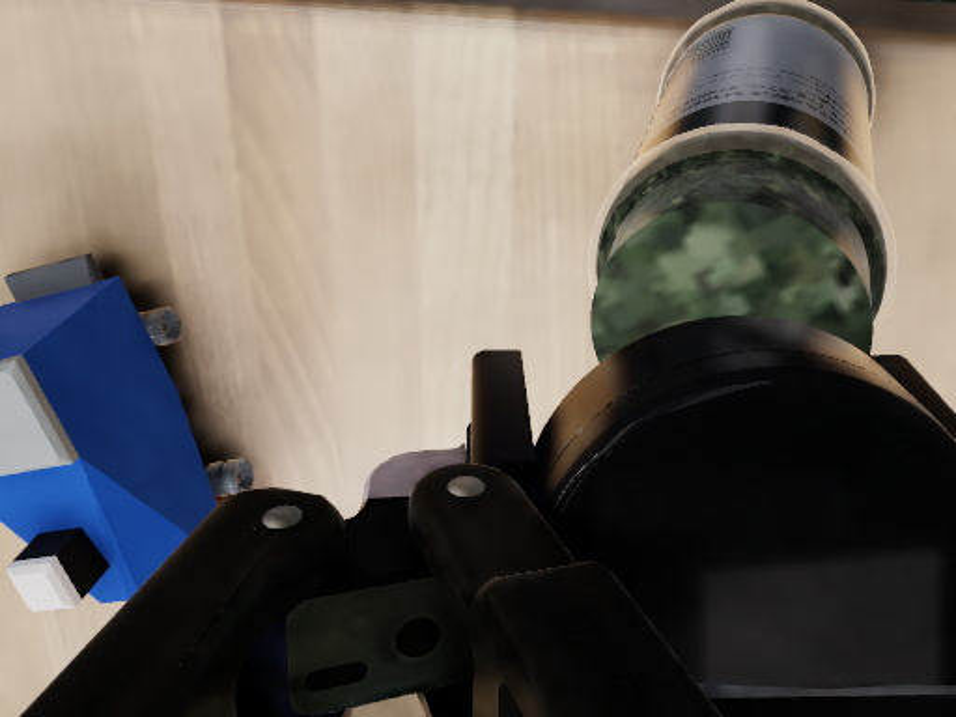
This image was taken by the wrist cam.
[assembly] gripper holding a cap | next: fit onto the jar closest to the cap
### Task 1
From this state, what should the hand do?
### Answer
Swing the cap's rear end 14° left and 13° away from the camera, pivoting on its leading end. Shift the cap 3.3 mm left and 2.9 mm toward the camera. Then push it straight on.
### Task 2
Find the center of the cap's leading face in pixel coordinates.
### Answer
(726, 514)
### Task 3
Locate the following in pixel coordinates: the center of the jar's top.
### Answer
(727, 331)
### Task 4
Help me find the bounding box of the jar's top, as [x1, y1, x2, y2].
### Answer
[590, 201, 874, 448]
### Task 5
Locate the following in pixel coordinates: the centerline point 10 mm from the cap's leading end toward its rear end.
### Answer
(744, 553)
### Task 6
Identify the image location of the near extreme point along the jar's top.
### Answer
(744, 201)
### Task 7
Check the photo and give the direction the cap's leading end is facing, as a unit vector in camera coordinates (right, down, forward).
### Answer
[0.01, -0.30, 0.95]
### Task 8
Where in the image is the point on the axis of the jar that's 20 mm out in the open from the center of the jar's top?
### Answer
(715, 400)
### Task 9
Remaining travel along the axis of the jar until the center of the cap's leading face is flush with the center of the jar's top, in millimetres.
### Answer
41.0 mm
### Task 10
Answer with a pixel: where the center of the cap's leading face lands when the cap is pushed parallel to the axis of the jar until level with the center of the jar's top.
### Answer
(747, 351)
